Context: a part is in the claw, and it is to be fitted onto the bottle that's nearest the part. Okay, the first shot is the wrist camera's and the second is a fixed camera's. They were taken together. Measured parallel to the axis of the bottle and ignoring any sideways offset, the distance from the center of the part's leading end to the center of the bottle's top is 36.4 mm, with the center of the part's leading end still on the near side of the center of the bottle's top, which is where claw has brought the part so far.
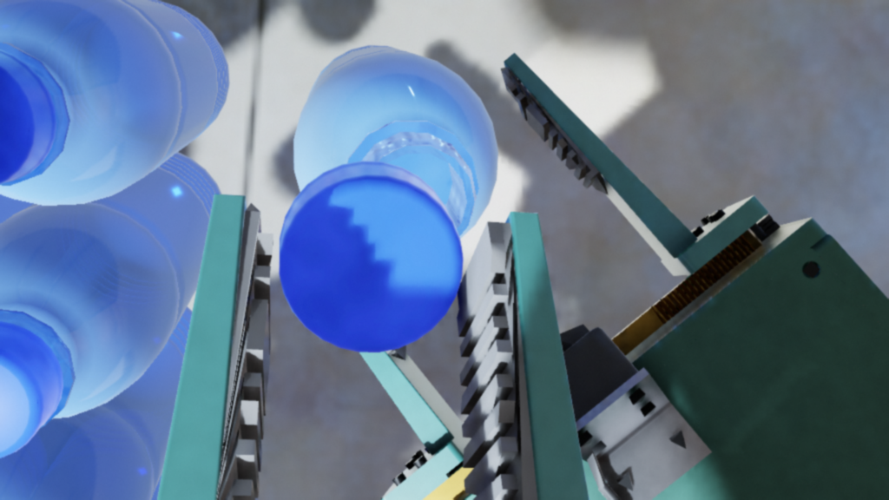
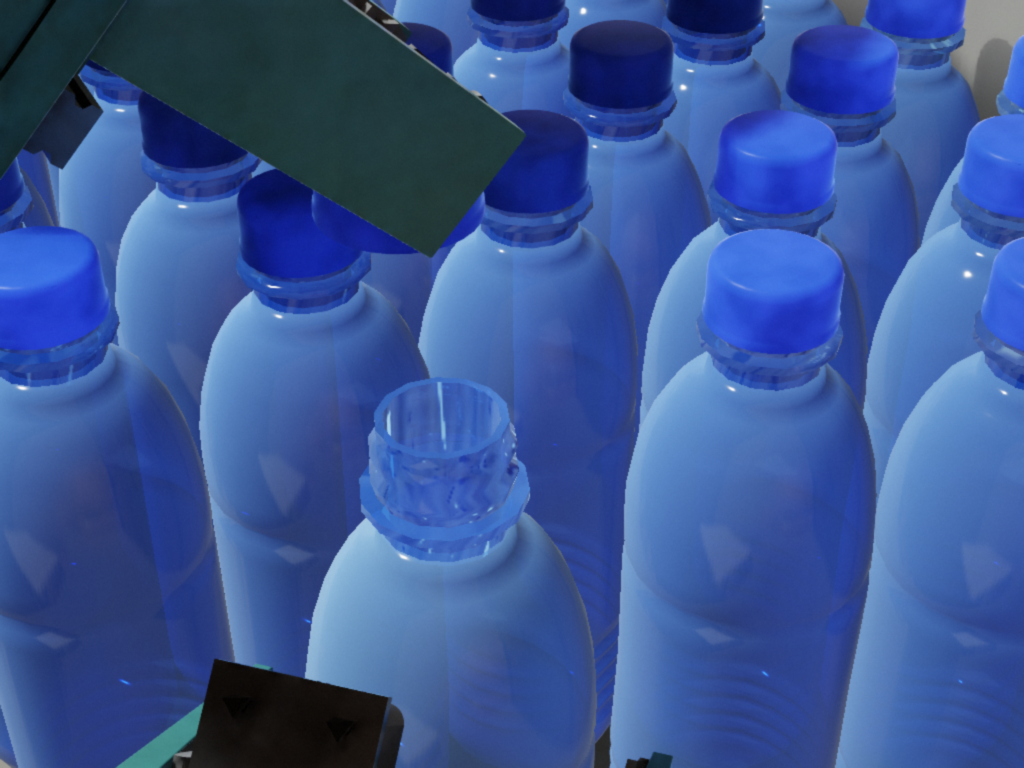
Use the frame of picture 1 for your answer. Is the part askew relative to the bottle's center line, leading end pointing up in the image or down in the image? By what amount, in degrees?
1° down
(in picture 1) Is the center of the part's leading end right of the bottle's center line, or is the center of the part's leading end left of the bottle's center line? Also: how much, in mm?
11.8 mm left
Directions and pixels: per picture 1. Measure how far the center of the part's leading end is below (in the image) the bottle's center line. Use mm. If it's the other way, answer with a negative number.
+0.1
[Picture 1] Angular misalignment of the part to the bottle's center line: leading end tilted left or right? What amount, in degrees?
1° left
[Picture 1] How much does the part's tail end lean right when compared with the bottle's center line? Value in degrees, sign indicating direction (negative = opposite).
+1
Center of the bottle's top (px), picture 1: [417, 201]
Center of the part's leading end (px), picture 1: [368, 247]
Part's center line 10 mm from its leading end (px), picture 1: [372, 263]
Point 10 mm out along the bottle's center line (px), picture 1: [422, 211]
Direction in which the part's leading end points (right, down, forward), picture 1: [-0.15, -0.24, 0.96]
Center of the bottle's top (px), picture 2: [442, 416]
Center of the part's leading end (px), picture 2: [398, 209]
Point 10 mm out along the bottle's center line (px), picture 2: [440, 370]
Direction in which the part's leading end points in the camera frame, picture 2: [-0.02, 0.81, 0.59]
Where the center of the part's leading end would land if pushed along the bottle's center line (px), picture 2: [407, 384]
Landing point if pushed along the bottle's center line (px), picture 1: [361, 203]
